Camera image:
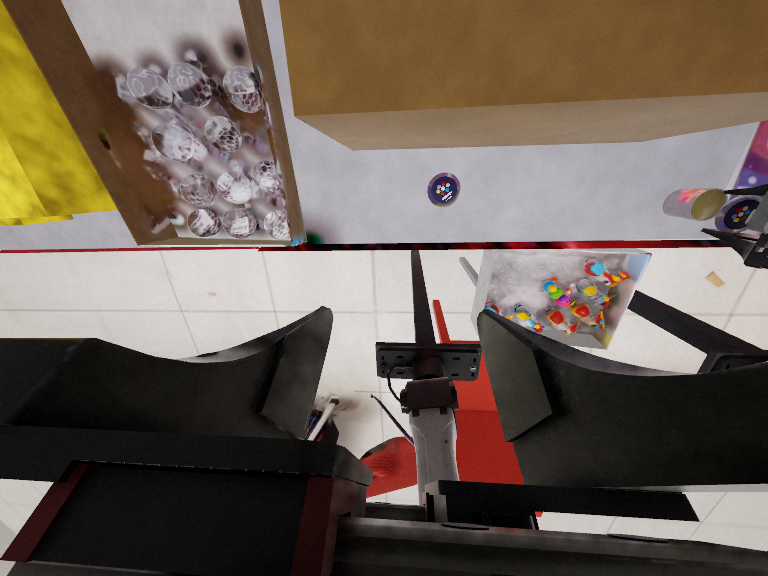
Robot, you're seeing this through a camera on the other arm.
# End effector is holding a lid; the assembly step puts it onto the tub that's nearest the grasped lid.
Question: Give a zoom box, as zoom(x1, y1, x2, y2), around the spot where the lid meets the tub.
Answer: zoom(668, 160, 768, 260)
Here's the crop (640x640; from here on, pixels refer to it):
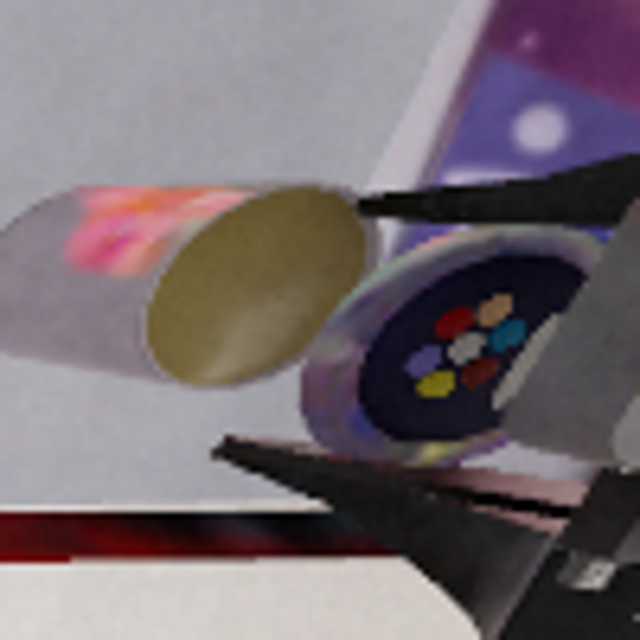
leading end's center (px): [444, 347]
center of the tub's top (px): [259, 289]
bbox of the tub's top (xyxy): [183, 220, 338, 355]
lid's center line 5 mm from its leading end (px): [473, 350]
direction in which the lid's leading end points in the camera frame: [0.12, -0.39, 0.91]
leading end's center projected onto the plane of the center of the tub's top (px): [289, 332]
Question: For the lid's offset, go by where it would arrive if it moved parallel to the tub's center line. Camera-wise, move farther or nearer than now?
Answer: Nearer
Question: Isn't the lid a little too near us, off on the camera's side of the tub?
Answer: No
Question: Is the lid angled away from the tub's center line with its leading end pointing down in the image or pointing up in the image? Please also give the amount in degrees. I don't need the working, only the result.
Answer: 0.1° up
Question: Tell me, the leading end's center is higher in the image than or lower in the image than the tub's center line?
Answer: lower
